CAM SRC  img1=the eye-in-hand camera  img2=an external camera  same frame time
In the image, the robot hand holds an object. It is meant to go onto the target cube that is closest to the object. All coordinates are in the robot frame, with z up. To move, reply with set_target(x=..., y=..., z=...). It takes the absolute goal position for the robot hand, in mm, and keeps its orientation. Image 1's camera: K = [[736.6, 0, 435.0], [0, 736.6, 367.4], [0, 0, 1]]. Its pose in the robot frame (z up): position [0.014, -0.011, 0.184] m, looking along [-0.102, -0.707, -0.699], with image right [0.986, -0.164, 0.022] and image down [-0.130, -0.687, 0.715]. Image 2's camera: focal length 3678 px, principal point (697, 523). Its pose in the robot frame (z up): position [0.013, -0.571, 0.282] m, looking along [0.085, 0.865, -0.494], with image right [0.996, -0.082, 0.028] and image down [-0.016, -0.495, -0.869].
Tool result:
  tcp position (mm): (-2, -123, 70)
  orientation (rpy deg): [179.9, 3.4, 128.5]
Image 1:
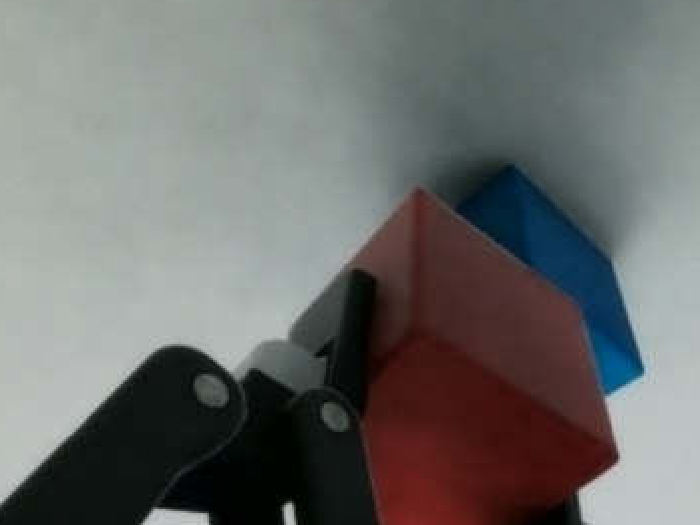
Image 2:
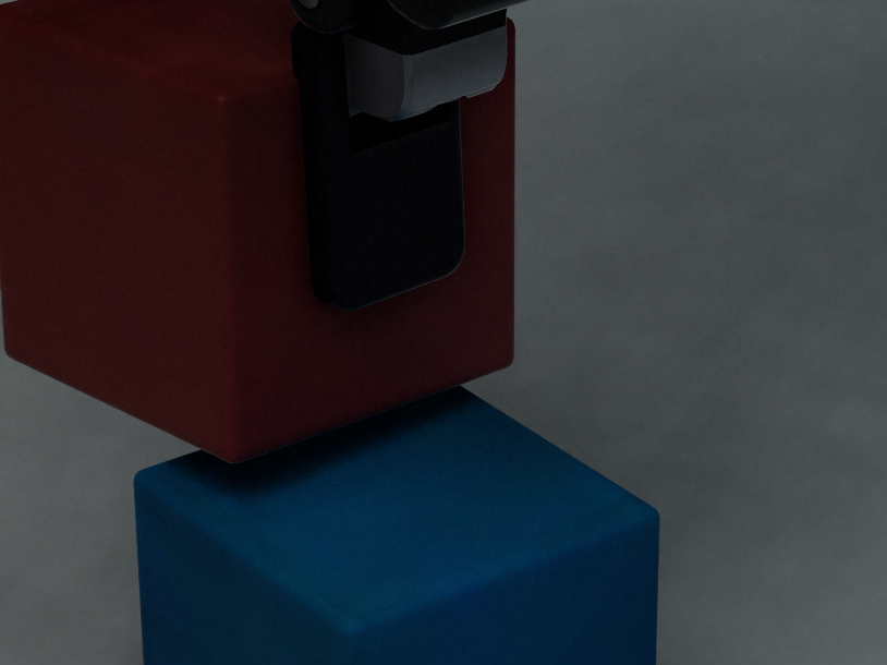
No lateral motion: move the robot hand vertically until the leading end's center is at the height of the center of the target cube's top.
set_target(x=-2, y=-123, z=66)
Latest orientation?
[179.9, 3.4, 128.5]
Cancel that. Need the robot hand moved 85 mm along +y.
set_target(x=-2, y=-38, z=70)
